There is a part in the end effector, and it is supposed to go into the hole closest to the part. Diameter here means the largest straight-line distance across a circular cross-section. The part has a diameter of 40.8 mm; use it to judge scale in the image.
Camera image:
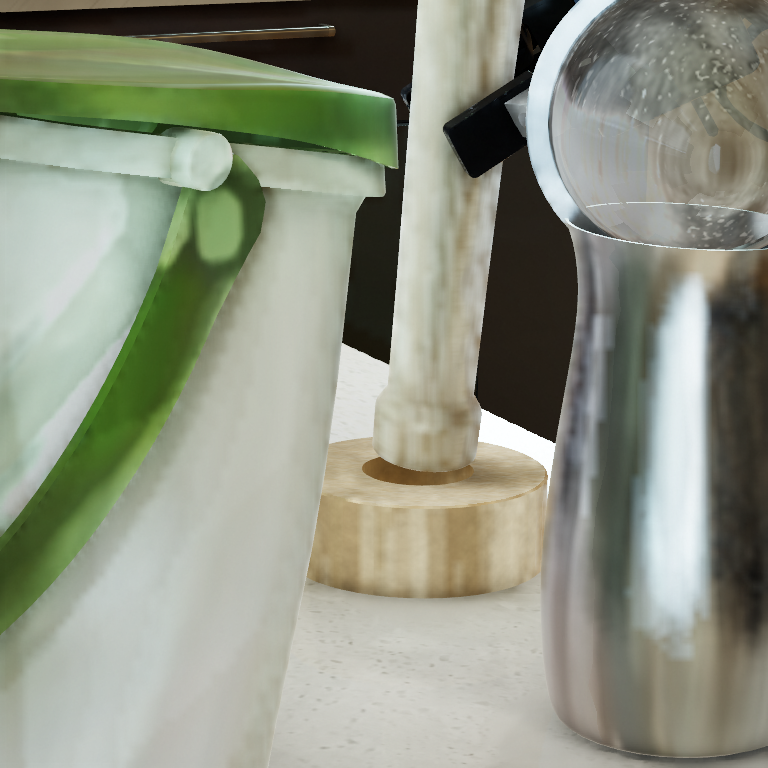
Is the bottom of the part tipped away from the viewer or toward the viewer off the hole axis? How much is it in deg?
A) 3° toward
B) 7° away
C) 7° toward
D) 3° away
B

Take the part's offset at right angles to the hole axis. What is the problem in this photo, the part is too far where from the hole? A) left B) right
B

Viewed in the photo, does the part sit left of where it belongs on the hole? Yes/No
No

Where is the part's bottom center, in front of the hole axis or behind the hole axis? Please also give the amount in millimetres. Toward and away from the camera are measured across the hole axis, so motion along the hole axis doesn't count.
Behind, 0.6 mm

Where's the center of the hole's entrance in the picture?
(417, 469)

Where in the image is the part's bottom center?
(423, 452)

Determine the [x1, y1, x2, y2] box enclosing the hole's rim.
[361, 453, 473, 485]

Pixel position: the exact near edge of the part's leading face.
(422, 473)

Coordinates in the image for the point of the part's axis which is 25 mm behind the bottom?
(430, 390)

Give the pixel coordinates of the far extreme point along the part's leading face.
(424, 432)

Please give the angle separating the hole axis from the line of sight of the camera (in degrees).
74°

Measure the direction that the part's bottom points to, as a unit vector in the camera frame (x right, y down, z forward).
[-0.09, 0.93, 0.37]

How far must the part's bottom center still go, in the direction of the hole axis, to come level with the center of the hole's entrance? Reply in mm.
6.5 mm

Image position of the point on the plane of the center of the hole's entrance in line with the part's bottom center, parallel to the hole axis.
(423, 469)
